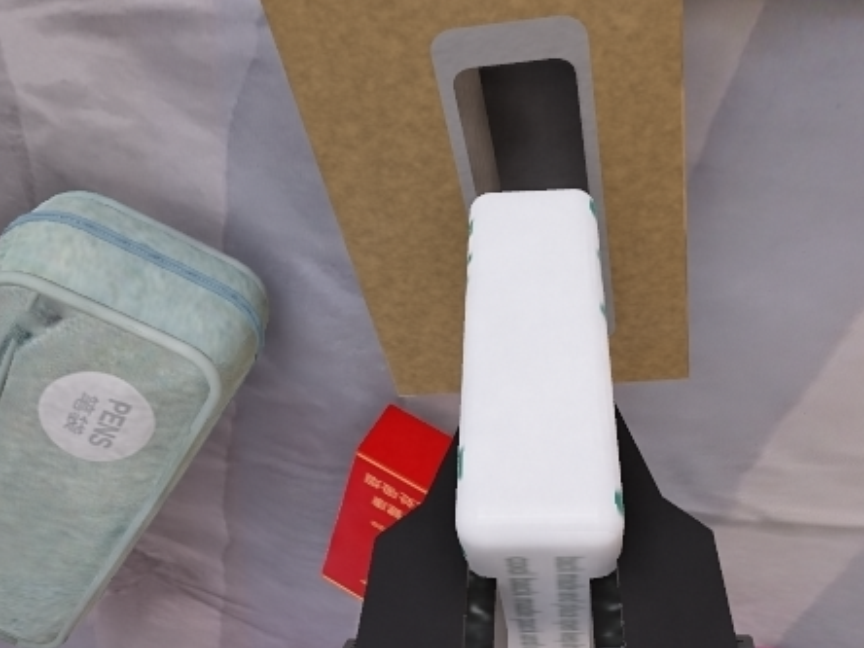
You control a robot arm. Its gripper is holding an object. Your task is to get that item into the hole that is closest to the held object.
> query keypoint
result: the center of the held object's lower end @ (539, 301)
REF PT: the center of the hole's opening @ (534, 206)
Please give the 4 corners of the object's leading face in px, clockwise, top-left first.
(472, 187), (591, 182), (589, 387), (500, 390)
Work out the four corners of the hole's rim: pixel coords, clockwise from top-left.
(449, 70), (574, 55), (602, 315), (503, 323)
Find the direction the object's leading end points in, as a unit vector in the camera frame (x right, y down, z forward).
[0.02, -0.73, 0.68]
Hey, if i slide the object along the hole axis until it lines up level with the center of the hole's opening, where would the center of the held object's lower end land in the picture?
(539, 223)
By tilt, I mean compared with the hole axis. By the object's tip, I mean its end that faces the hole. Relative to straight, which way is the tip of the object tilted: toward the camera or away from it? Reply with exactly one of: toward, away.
toward
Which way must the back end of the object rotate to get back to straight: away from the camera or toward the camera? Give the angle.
Toward the camera, 9°
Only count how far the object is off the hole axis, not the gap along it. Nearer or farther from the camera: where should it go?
nearer
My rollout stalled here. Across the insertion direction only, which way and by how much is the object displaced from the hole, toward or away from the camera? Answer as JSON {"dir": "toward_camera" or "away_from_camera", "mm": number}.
{"dir": "away_from_camera", "mm": 4.1}
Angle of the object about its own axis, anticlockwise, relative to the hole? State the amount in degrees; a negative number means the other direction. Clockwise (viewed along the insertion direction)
-5
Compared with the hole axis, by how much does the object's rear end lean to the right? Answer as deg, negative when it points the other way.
+2
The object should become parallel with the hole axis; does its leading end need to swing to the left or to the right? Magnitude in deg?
right, 2 degrees
